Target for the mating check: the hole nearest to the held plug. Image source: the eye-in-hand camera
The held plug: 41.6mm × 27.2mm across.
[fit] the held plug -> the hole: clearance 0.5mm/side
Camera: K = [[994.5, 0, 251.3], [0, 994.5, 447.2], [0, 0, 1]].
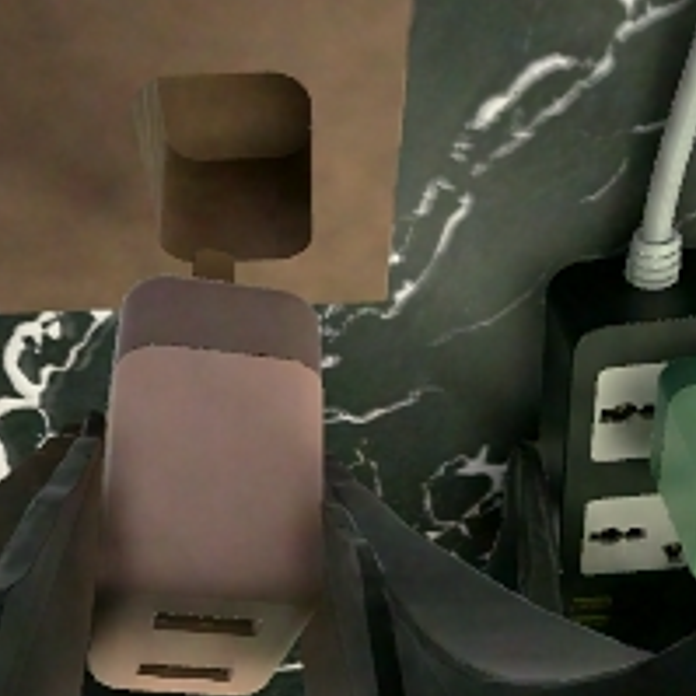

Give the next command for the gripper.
Turn the held plug 15° anticlockwise, as seen from its tail end. Move the held plug 2.8 mm to the right. Then guide it straight in.

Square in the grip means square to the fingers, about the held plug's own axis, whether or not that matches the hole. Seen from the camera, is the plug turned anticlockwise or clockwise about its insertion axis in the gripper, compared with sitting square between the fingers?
Clockwise

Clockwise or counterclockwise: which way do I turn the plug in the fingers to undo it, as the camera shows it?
counterclockwise

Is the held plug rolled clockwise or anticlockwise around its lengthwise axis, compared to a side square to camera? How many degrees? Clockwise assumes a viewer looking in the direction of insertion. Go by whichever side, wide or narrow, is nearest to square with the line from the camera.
clockwise, 8°
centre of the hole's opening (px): x=228, y=177
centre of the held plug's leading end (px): x=208, y=279
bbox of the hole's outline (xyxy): [125, 69, 312, 263]
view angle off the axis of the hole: 45°
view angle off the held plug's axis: 49°
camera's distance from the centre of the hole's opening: 17.5 cm
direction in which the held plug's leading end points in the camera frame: [0.00, -0.86, 0.52]
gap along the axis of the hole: 22.5 mm
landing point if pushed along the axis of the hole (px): x=212, y=176
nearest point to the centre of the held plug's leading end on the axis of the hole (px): x=226, y=281
